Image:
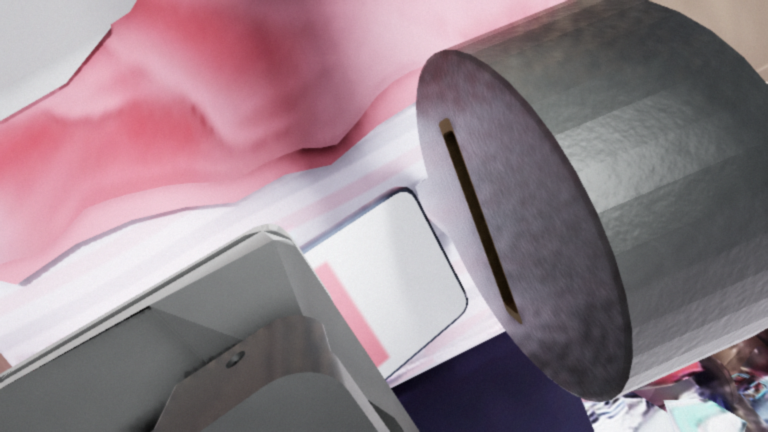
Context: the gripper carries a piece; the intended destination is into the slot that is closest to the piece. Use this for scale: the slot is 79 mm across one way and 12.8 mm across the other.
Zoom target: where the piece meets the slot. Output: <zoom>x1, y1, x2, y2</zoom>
<zoom>290, 80, 620, 410</zoom>
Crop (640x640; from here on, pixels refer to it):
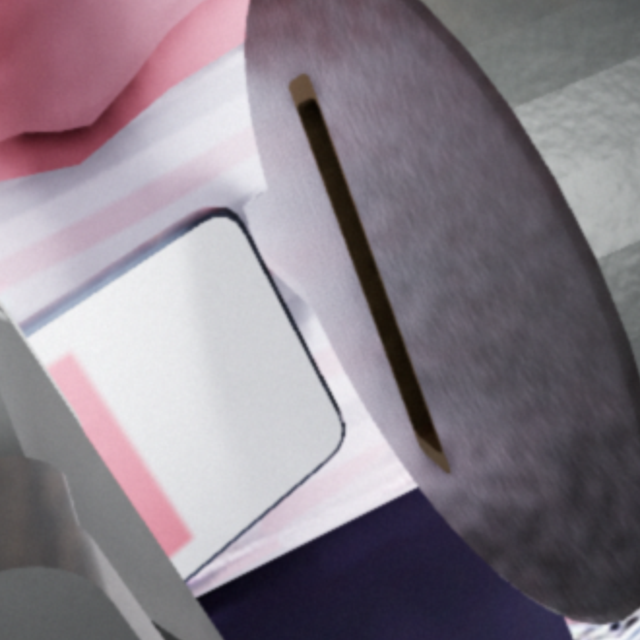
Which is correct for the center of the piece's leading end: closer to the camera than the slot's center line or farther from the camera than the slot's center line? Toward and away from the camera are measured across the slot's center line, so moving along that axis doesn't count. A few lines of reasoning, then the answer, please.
Leading end at (290, 322), slot at (370, 280)
Gap along the axis ≈ 14.3 mm
Pushed straight in, it lands at (341, 300)
Its miss has a component of 33.6 px farther from the camera
Scale that way ≈ 1.21 px/mm
Offset = 33.6 / 1.21 = 27.8 mm
=> Farther
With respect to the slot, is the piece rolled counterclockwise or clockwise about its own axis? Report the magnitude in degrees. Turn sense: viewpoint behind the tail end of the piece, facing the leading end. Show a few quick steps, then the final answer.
Across its leading end, its midline runs from (230, 206) to (342, 423)
Matched to the slot, that would run from (223, 207) to (351, 428)
So it's rolled about 7° clockwise
=> Clockwise, 7 degrees
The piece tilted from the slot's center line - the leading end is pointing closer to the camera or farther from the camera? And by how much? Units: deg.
Farther, 12 degrees
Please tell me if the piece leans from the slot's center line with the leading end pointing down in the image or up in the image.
Up
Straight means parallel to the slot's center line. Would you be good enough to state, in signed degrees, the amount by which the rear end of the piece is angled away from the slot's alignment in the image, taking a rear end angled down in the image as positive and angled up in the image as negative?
+13°
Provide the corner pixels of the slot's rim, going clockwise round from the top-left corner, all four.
(295, 105), (314, 95), (444, 457), (415, 432)
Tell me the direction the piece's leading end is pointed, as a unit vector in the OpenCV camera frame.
[0.80, -0.54, 0.27]
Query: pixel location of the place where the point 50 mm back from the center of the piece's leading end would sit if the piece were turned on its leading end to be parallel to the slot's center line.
(108, 399)
